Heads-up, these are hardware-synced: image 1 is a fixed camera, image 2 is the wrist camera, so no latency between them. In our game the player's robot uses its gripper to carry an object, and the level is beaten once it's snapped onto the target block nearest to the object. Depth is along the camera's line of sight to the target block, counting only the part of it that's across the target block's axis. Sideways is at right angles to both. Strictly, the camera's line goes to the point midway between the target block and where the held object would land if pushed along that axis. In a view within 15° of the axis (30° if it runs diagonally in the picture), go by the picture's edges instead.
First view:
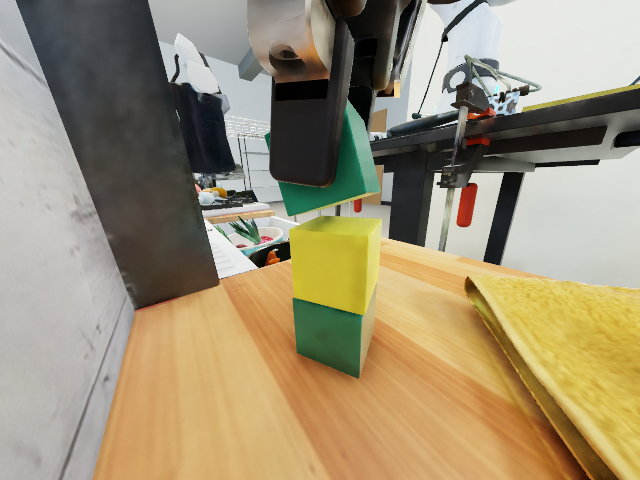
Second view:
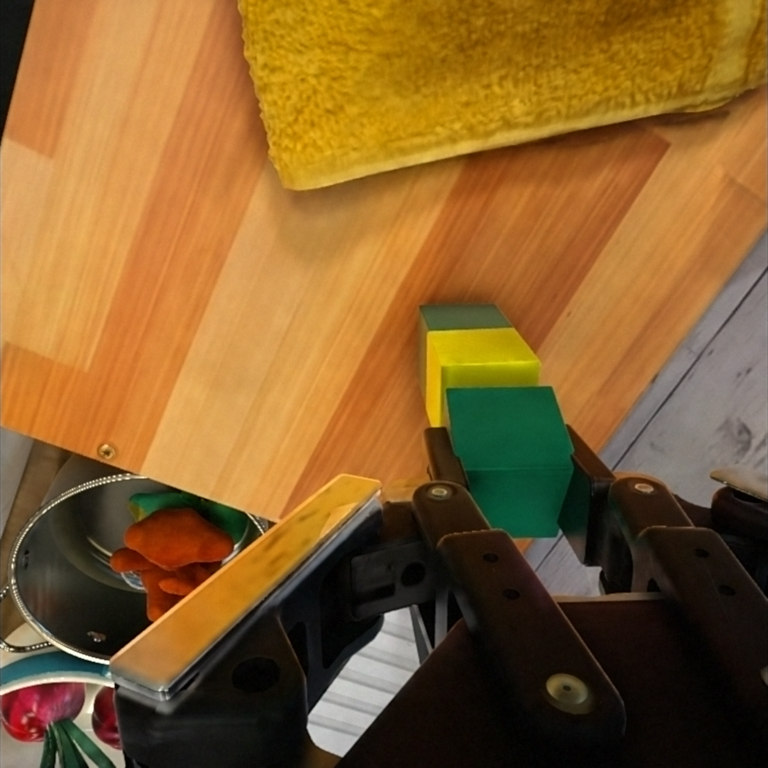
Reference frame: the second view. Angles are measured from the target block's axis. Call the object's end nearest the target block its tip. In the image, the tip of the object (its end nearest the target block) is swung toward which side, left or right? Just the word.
right

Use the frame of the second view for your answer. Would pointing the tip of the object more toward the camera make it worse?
Yes

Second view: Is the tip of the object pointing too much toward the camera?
Yes

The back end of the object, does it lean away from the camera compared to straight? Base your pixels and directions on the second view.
Yes

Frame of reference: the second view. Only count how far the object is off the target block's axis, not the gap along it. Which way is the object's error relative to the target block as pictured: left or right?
Left
